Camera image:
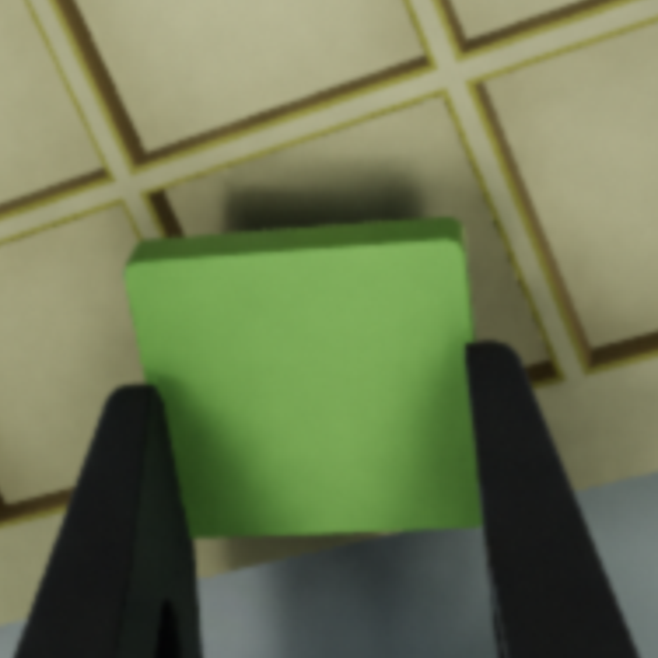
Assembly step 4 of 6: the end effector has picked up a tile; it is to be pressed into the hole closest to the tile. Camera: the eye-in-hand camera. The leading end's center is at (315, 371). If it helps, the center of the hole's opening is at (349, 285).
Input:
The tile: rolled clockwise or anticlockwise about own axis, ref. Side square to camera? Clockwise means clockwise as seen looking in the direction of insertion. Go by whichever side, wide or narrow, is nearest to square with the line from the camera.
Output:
Anticlockwise

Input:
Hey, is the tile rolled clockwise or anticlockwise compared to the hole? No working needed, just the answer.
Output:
Clockwise

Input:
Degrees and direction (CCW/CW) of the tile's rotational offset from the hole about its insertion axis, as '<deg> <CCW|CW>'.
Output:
16 CW

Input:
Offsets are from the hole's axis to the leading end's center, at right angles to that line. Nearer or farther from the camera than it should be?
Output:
farther

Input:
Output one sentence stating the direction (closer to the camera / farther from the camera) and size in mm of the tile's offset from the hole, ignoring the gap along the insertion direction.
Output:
The tile is 1.8 mm farther from the camera.

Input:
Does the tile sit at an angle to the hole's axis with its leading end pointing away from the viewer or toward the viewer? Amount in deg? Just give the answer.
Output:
Toward, 1 degree
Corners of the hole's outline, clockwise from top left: (147, 195), (441, 95), (557, 377), (268, 453)
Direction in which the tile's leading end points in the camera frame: [0.14, -0.40, 0.90]
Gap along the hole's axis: 11.8 mm
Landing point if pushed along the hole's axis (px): (343, 303)
